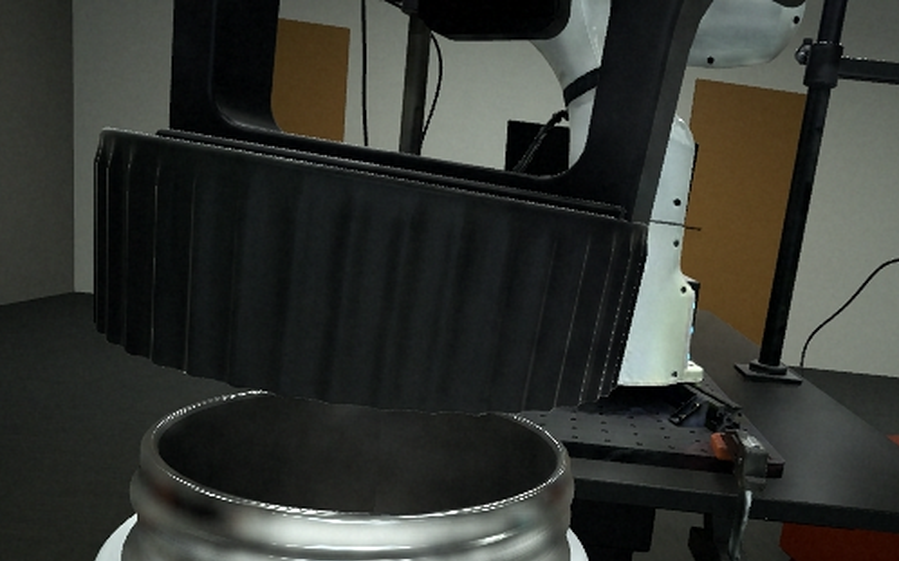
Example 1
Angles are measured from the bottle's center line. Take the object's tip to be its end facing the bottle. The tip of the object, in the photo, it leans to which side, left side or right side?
left
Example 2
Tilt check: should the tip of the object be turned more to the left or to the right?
right
